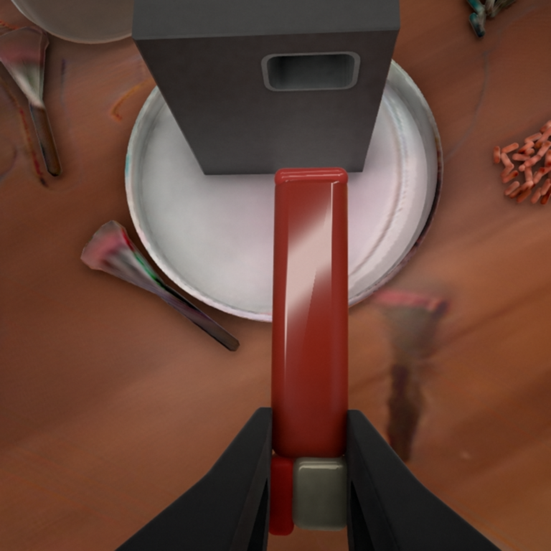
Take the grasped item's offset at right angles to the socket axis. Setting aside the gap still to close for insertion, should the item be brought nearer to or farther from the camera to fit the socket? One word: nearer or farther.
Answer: farther

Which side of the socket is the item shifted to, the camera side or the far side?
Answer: The camera side, 2.4 mm.

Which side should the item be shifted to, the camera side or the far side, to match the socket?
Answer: The far side, 2.4 mm.

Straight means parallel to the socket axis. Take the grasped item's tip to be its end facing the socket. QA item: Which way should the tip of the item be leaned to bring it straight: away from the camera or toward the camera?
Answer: The tip should be leaned 3.1° away from the camera.
